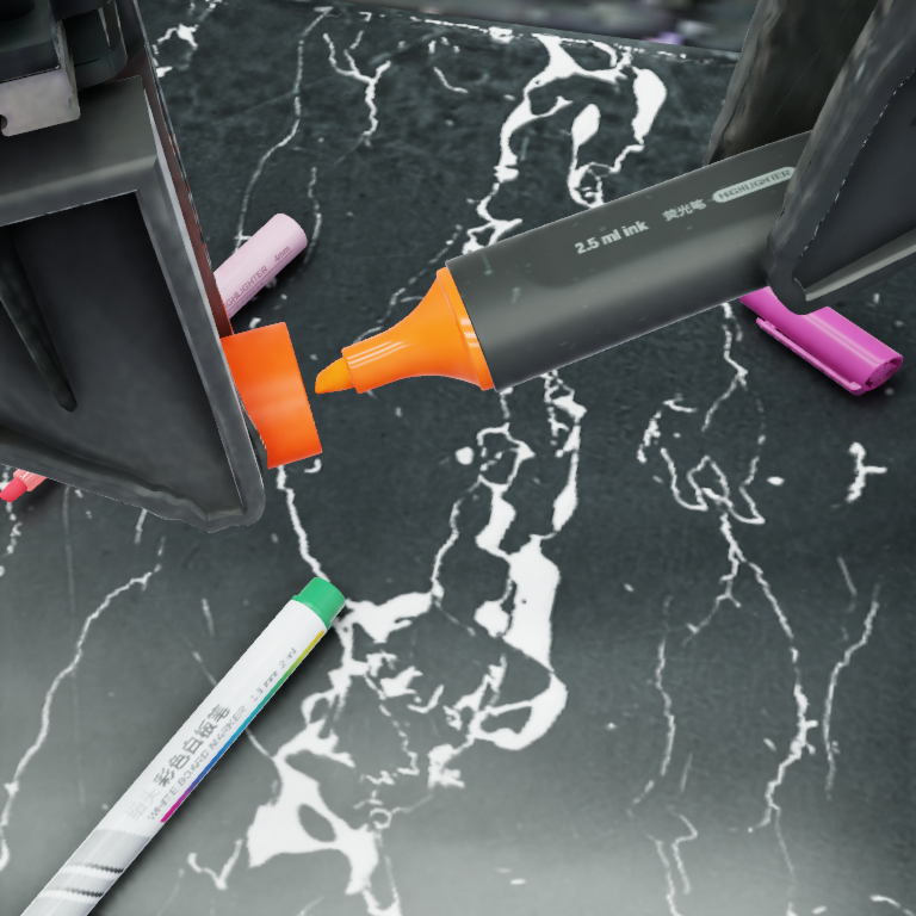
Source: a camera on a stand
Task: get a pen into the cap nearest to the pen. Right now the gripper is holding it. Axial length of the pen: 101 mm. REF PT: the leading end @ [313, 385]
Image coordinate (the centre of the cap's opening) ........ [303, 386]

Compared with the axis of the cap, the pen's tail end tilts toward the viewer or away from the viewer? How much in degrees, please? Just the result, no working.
Toward, 5°
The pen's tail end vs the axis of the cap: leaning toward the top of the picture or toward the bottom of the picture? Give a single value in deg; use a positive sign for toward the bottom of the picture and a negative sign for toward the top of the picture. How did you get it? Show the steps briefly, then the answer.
Leading end at [313, 385]
50 mm back along its center line: [601, 276]
If it were straight, that would be at [605, 304]
The difference has a component of 28.0 px toward the top of the picture
At about 6.12 px/mm, that's 28.0 / 6.12 = 4.6 mm
Its tail end leans asin(4.6 / 50) = 5° that way, so its leading end points toward the bottom of the picture
So: -5
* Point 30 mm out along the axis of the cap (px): [479, 337]
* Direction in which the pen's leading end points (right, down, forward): [-0.94, 0.35, 0.00]
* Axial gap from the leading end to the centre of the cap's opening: 1.6 mm
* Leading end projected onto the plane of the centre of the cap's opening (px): [303, 388]
